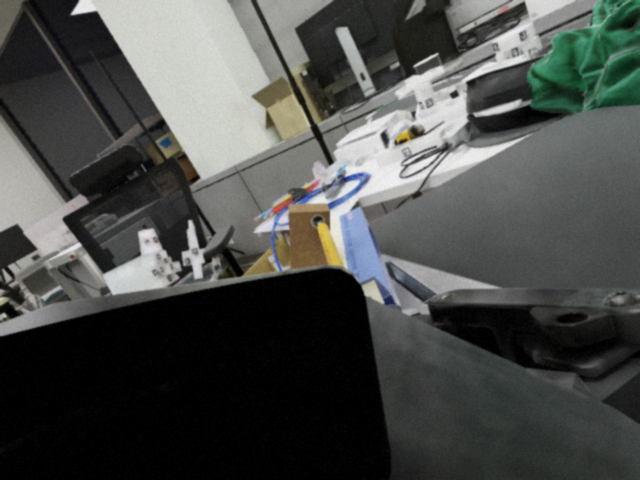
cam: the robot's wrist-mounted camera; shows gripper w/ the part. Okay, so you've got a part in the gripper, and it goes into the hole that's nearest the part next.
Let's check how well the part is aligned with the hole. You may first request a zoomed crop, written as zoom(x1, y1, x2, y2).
zoom(290, 180, 390, 280)
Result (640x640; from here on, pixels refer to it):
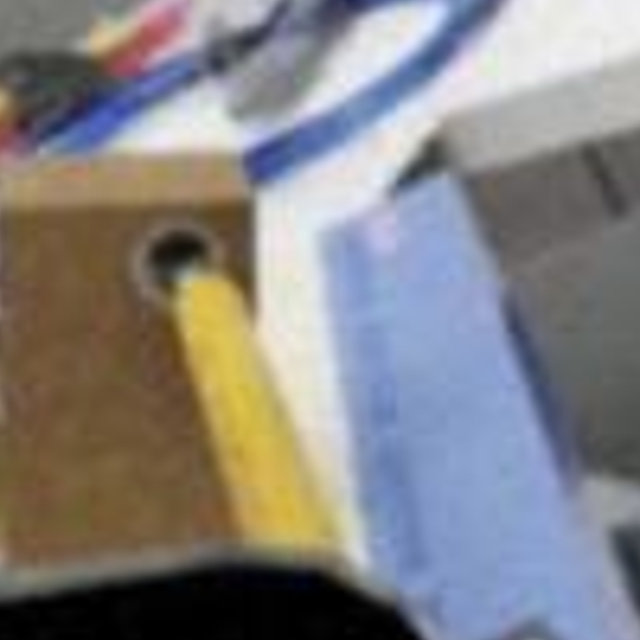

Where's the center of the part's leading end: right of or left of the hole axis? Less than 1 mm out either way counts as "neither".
right

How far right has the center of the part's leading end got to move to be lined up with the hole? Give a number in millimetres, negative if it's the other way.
-1.8

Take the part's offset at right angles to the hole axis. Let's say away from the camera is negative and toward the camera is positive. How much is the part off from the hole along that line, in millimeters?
-1.8 mm

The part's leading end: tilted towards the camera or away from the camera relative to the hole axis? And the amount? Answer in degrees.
away, 1°

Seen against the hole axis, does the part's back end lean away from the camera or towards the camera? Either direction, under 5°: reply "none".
none

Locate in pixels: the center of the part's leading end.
(200, 282)

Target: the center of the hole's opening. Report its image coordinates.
(179, 265)

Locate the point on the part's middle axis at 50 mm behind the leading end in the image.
(242, 401)

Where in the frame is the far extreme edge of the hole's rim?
(188, 298)

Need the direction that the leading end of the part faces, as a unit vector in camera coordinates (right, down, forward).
[-0.08, -0.27, 0.96]

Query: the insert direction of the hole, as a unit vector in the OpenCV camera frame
[-0.07, -0.30, 0.95]

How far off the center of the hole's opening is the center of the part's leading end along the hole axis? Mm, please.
Unclear at this size: probably 0 to 21 mm. A closer look would help.

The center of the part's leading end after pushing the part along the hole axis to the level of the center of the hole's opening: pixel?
(198, 275)

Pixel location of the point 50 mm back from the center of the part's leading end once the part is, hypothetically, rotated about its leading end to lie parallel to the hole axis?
(239, 415)

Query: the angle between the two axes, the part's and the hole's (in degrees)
2°
